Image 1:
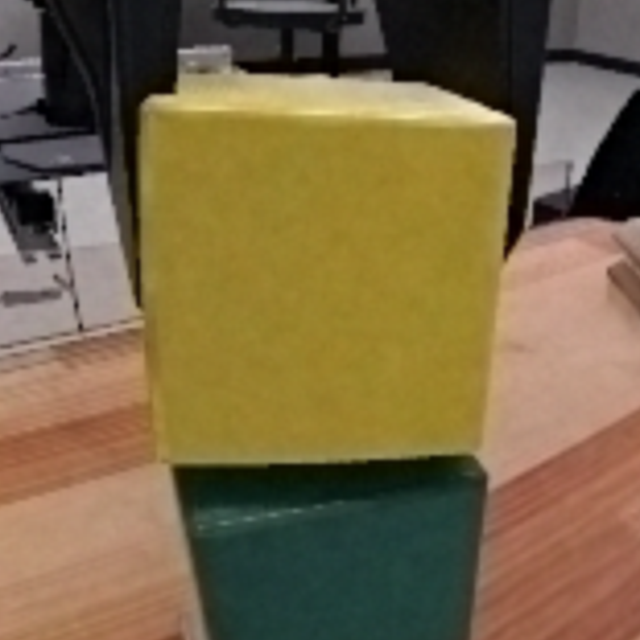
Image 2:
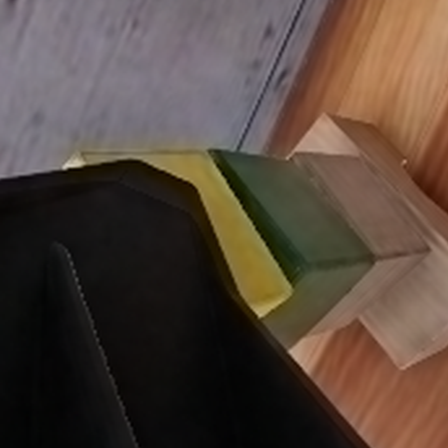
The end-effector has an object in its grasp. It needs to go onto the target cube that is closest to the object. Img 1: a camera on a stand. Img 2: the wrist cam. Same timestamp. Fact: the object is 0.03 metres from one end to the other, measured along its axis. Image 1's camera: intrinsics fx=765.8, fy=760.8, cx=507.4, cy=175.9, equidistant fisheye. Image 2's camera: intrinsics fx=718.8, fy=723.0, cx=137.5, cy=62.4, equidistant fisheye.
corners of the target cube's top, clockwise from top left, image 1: (153, 358), (386, 331), (497, 473), (185, 534)
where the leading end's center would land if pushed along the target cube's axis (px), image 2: (206, 263)
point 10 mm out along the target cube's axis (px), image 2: (168, 262)
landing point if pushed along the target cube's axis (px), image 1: (307, 411)
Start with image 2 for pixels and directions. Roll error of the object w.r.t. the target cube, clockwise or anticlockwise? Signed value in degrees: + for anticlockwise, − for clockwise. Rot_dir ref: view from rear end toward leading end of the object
-9
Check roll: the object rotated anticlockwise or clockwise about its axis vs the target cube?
clockwise
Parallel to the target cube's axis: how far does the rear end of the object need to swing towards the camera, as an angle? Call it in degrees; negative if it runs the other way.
0
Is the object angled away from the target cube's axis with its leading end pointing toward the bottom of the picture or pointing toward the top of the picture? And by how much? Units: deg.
5 degrees up
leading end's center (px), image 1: (306, 388)
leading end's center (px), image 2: (195, 264)
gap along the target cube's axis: 0.29 cm
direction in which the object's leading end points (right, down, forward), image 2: [0.68, 0.09, 0.73]
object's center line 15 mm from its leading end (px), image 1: (308, 246)
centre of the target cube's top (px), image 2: (206, 260)
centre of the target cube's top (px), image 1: (304, 414)
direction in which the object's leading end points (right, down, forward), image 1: [-0.10, 0.98, 0.19]
